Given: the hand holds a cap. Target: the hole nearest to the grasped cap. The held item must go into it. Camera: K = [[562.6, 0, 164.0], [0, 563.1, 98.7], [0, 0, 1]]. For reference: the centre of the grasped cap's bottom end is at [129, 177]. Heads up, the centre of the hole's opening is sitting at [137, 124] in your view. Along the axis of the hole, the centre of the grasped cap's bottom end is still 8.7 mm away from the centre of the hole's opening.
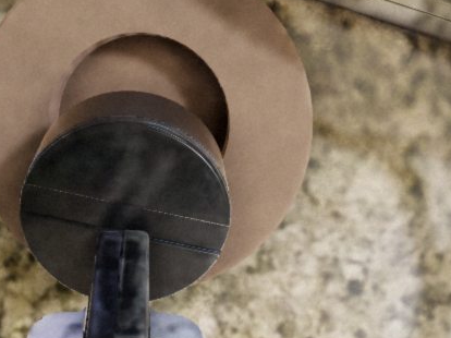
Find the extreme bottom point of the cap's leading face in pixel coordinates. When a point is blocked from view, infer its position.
[132, 256]
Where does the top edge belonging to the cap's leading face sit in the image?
[127, 89]
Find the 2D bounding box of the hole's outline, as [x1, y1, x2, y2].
[48, 32, 229, 214]
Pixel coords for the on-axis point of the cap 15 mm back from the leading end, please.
[126, 205]
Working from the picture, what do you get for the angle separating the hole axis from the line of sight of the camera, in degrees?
8.9
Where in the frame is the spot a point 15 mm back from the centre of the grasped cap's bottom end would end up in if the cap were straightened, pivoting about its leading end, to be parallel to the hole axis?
[122, 189]
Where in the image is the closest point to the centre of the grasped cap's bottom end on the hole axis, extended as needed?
[134, 127]
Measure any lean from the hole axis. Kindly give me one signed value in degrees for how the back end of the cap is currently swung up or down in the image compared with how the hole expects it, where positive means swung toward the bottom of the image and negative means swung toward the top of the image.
+18.2°
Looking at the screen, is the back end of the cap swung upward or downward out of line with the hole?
downward
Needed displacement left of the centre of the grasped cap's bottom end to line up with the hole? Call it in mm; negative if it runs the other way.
-1.4
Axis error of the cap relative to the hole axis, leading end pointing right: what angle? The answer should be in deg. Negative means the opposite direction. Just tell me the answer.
-3.2
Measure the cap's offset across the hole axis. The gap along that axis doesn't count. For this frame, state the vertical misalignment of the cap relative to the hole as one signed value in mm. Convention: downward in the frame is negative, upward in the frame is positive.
-14.8 mm
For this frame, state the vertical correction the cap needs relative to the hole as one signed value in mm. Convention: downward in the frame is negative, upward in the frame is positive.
+14.8 mm
